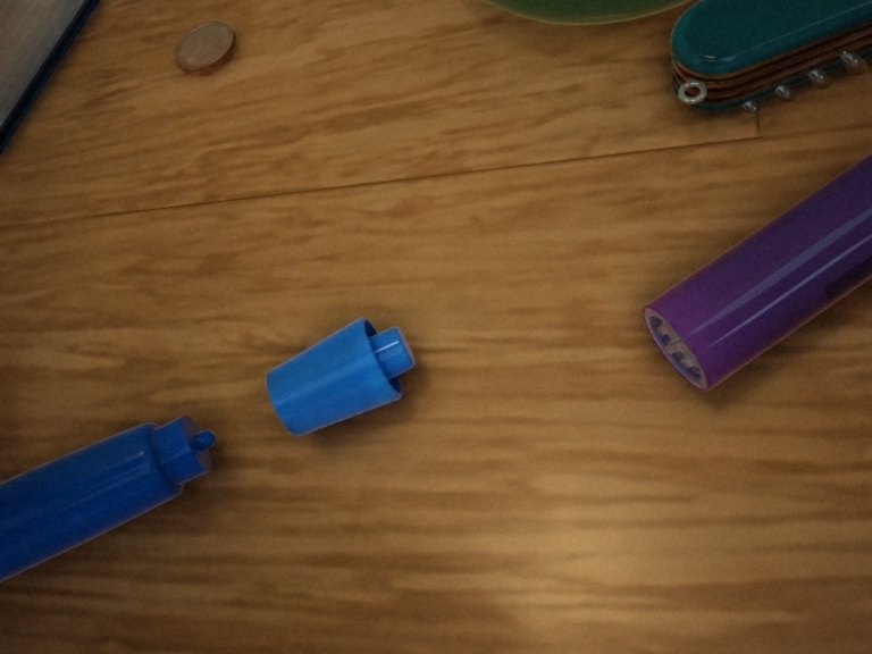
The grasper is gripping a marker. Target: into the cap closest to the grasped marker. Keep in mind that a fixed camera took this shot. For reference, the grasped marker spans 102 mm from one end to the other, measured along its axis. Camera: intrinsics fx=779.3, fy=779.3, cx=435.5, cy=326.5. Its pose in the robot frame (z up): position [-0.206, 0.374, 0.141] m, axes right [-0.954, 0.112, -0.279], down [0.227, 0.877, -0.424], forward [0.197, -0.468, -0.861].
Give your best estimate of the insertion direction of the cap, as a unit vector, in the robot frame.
[-0.97, -0.24, 0.00]

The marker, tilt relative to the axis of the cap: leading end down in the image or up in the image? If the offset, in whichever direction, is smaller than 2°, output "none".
none

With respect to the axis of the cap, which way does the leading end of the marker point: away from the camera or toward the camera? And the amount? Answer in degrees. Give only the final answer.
away, 8°

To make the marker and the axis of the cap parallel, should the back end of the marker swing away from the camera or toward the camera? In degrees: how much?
away, 8°

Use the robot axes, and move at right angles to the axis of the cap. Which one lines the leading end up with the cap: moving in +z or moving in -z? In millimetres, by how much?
0 mm

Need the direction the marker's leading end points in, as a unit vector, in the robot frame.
[-0.95, -0.29, -0.14]

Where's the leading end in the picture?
x=214, y=435

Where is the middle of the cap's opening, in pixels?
x=283, y=404

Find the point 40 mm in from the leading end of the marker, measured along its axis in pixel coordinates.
x=27, y=520

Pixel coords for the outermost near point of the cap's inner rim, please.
x=274, y=408

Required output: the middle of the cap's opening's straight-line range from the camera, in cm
15.9 cm

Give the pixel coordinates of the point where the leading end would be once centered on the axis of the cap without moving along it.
x=215, y=436

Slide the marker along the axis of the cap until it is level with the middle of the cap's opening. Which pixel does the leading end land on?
x=283, y=402
